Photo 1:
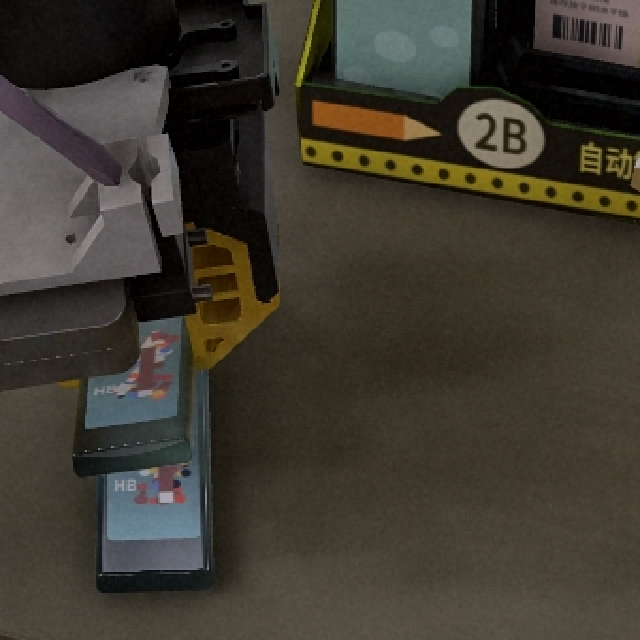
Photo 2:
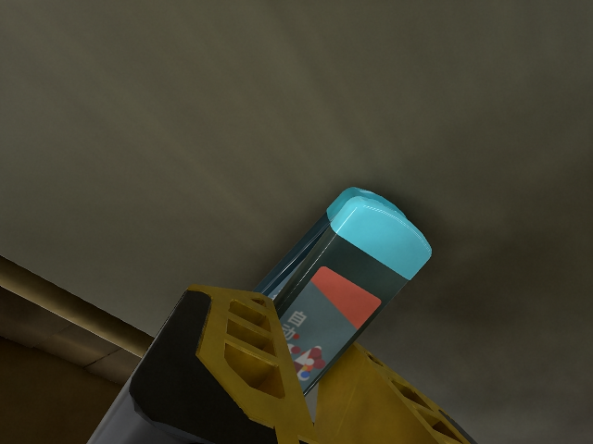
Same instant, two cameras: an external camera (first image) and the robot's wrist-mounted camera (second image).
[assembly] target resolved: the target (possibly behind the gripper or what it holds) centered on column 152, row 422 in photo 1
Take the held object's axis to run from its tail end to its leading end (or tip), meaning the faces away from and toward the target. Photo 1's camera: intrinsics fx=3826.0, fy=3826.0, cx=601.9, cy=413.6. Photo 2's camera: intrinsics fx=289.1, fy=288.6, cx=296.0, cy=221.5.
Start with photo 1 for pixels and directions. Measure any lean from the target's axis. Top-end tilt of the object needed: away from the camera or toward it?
The top end needs tilting 16.3° toward the camera.
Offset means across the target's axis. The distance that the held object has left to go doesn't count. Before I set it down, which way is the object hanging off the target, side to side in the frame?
Left
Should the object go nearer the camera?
Yes
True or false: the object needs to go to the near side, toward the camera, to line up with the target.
True
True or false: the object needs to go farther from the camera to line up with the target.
False
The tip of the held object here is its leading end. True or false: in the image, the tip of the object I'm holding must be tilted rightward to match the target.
False
